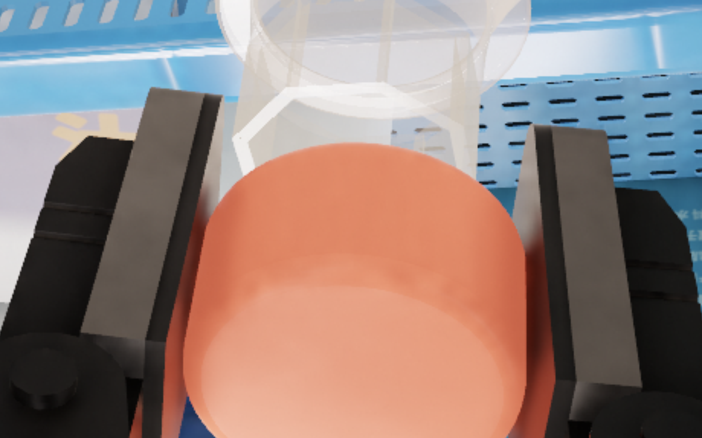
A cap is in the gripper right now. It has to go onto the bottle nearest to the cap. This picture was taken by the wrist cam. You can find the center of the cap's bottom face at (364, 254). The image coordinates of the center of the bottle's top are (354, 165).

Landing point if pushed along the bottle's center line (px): (374, 145)
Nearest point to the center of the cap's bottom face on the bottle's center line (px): (343, 274)
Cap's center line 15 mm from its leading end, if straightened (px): (351, 390)
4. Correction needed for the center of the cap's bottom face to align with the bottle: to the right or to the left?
Left
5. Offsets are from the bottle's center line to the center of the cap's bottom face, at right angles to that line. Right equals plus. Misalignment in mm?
1.7 mm
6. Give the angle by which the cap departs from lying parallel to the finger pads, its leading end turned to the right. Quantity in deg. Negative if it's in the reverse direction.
+1
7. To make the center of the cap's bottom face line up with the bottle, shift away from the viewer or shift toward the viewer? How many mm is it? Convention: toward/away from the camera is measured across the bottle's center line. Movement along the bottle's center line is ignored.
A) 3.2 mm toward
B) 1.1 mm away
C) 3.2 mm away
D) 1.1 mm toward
C
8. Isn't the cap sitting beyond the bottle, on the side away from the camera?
No
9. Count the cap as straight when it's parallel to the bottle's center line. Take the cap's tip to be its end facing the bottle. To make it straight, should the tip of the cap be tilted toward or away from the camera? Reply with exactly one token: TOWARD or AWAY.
TOWARD
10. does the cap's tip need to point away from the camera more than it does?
no
